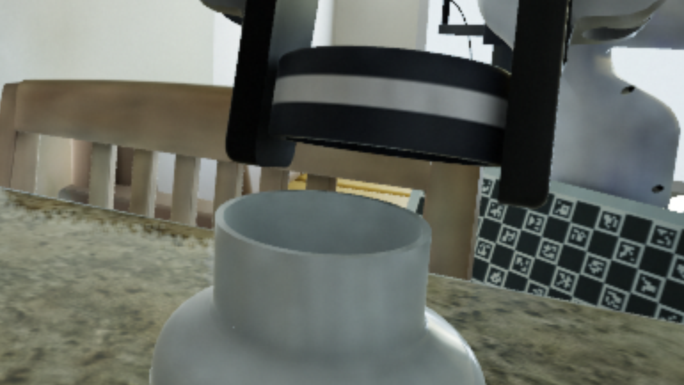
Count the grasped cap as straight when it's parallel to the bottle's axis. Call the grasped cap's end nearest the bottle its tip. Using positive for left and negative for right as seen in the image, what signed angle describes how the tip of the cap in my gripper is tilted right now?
4°
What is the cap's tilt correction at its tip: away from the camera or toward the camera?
The tip needs 13° away from the camera.
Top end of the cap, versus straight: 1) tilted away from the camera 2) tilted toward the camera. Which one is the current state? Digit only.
1
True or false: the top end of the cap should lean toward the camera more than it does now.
True
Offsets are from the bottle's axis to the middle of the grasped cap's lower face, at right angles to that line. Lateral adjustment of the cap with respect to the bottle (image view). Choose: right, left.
Left
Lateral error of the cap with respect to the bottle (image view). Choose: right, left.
Right
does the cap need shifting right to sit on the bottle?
no
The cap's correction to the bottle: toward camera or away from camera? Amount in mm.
Toward camera, 17.5 mm.
